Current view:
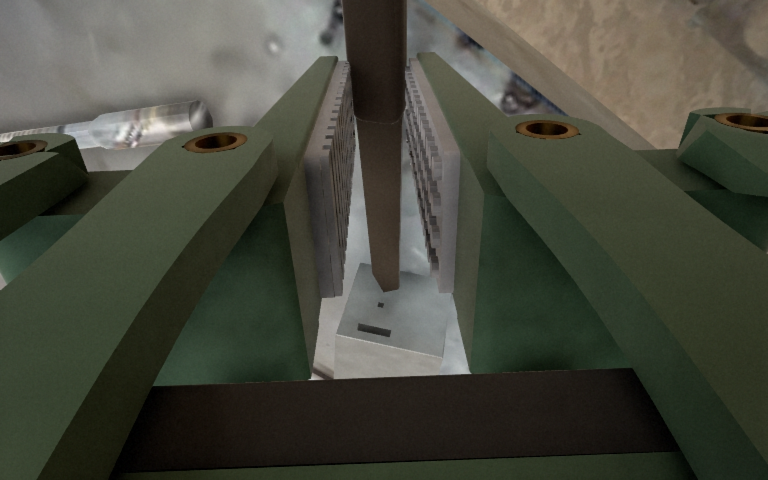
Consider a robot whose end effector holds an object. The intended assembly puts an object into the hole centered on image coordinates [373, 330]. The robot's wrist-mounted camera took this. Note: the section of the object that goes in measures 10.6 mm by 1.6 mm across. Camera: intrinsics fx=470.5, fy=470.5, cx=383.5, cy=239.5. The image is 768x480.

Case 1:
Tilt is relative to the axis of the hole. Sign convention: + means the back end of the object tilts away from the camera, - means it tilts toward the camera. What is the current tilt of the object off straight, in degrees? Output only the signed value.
-5
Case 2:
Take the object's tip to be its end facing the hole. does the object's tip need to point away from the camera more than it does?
no
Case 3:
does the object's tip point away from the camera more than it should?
yes
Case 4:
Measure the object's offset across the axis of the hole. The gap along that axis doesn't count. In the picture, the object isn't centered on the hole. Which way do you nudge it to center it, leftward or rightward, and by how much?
Leftward, 2.6 mm
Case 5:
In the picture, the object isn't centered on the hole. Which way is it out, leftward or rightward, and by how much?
Rightward, 2.6 mm
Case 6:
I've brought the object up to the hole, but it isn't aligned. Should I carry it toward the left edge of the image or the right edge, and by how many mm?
The left edge, 2.6 mm
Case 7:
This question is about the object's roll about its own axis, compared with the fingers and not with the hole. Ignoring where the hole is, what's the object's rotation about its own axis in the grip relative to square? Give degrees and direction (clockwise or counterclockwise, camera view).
18° clockwise
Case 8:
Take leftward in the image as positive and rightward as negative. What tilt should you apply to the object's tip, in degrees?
6°
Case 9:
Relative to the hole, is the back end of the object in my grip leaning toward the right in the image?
No
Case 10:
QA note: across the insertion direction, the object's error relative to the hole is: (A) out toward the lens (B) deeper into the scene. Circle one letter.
B
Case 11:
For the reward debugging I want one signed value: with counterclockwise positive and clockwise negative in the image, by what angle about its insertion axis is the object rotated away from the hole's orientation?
-6°
